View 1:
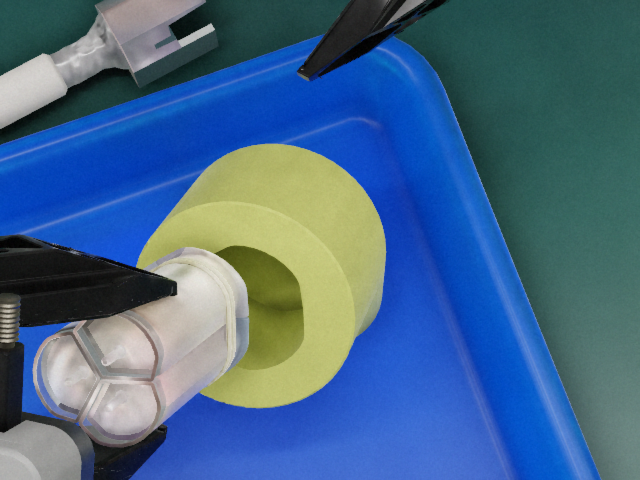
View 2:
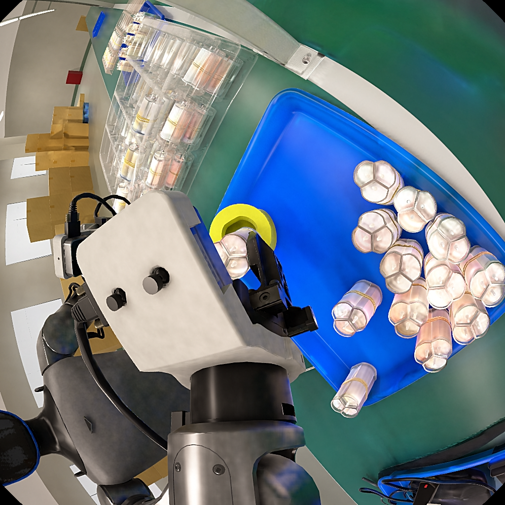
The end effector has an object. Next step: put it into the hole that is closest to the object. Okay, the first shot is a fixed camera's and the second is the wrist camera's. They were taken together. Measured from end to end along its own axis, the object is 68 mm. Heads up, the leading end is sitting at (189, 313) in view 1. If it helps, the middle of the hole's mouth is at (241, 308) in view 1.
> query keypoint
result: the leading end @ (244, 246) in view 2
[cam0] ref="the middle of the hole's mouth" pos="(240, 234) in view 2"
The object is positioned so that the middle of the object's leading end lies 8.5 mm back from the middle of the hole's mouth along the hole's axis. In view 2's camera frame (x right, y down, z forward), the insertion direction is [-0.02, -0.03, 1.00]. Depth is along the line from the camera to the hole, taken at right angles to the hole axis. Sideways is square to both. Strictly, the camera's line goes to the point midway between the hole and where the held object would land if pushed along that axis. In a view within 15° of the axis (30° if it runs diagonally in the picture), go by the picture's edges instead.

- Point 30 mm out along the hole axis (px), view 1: (210, 359)
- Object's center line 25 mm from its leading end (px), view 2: (239, 249)
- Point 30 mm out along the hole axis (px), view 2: (239, 233)
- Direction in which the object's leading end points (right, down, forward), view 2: [0.16, -0.15, 0.98]
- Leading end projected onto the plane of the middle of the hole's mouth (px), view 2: (244, 246)
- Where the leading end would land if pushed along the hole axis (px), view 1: (198, 300)

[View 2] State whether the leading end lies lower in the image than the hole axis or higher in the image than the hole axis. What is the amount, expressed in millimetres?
11.9 mm lower

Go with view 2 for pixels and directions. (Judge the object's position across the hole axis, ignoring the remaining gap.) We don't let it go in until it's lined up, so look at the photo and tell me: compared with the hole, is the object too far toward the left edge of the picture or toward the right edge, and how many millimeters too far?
Toward the right edge, 4.7 mm

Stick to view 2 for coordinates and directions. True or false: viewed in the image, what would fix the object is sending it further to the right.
False

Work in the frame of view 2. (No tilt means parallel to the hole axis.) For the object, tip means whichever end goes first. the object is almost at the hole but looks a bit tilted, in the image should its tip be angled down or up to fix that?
its tip should be angled down.

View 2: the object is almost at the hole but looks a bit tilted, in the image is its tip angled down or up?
its tip is angled up.

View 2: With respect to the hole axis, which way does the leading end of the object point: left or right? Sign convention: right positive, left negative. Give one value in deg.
10

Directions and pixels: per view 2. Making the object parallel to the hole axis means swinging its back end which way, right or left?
Right
